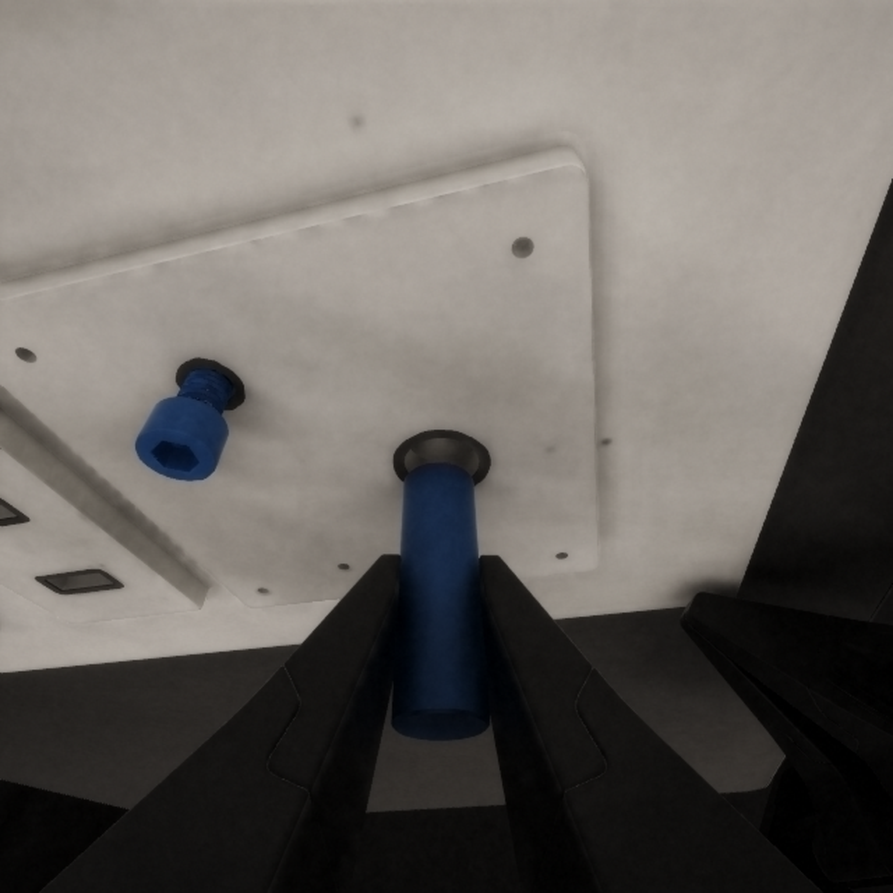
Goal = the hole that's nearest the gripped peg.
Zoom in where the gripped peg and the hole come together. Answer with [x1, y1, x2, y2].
[230, 380, 630, 780]
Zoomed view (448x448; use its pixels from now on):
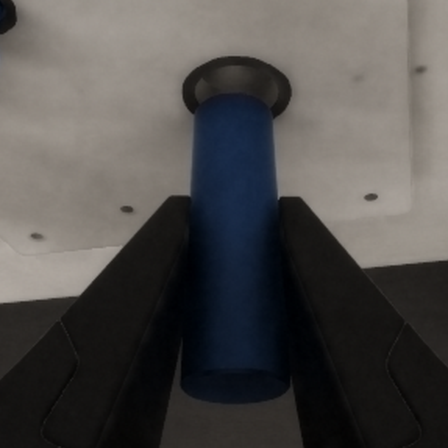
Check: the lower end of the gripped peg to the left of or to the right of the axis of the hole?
left
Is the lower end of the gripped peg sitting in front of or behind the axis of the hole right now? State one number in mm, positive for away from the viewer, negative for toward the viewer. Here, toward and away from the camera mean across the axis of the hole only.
+5.4
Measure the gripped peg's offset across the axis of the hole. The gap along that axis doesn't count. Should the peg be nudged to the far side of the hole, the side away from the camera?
No
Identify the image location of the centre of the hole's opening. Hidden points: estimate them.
[236, 94]
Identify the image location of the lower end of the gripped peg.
[233, 117]
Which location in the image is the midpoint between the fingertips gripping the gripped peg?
[241, 209]
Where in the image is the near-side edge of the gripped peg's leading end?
[233, 90]
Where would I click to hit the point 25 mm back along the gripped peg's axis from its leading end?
[232, 227]
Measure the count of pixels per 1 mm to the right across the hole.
5.0
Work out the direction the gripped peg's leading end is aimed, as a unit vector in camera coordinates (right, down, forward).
[-0.01, -0.72, 0.69]
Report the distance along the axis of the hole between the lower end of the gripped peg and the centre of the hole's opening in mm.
1.3 mm
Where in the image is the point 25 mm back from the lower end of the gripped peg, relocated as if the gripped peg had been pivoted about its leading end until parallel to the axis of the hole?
[231, 228]
